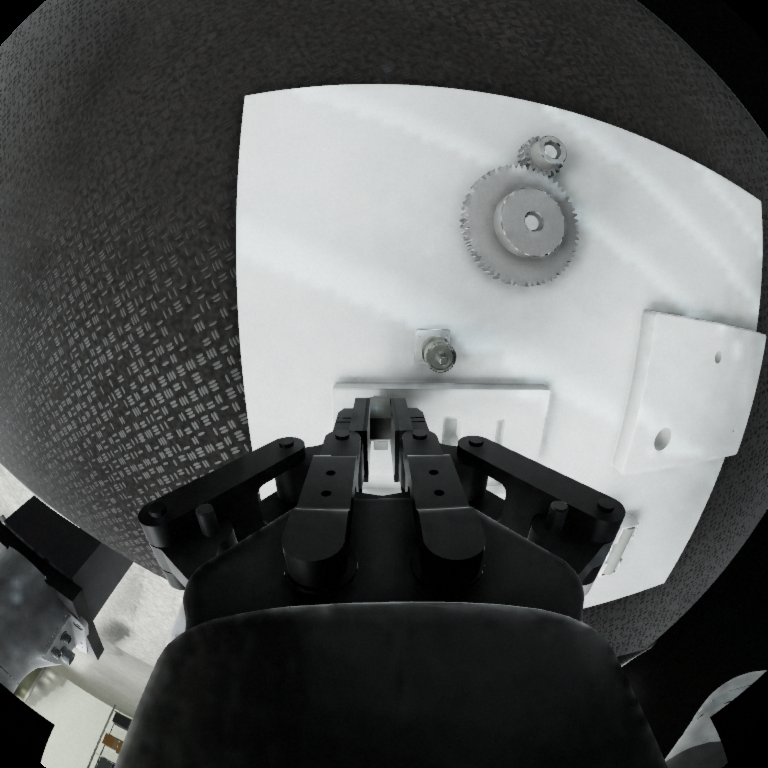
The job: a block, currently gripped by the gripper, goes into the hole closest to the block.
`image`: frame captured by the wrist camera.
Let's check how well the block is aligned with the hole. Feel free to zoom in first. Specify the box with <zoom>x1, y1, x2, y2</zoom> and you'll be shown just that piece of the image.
<zoom>310, 340, 430, 460</zoom>
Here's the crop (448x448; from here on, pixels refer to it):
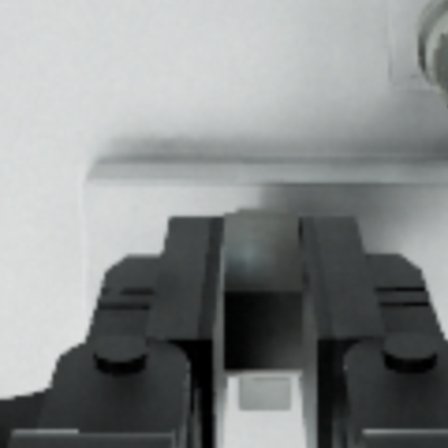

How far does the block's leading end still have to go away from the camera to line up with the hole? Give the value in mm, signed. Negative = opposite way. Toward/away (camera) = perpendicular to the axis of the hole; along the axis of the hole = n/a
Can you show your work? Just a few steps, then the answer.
Leading end at [262, 274], hole at [265, 349]
Gap along the axis ≈ 2.5 mm
Pushed straight in, it lands at [262, 267]
Its miss has a component of 81.8 px nearer to the camera
Scale that way ≈ 6.64 px/mm
Offset = 81.8 / 6.64 = 12.3 mm
=> 12.3

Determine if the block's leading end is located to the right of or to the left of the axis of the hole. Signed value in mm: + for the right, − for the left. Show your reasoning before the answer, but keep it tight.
Leading end at [262, 274], hole at [265, 349]
Gap along the axis ≈ 2.5 mm
Pushed straight in, it lands at [262, 267]
Its miss has a component of 2.8 px to the left
Scale that way ≈ 7.27 px/mm
Offset = 2.8 / 7.27 = 0.4 mm
=> -0.4

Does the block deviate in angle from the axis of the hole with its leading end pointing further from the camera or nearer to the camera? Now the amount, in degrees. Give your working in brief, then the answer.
If it were straight, the block would be seen about 22° from end-on
It's seen about 15° from end-on
Its tail end leans 22 - 15 = 7° nearer to the camera, so its leading end points further from the camera
=> 7 deg further

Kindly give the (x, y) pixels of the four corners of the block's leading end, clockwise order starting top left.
[237, 207], [288, 207], [287, 339], [237, 339]

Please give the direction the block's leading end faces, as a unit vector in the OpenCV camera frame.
[-0.01, -0.18, 0.98]

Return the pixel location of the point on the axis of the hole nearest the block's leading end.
[265, 357]
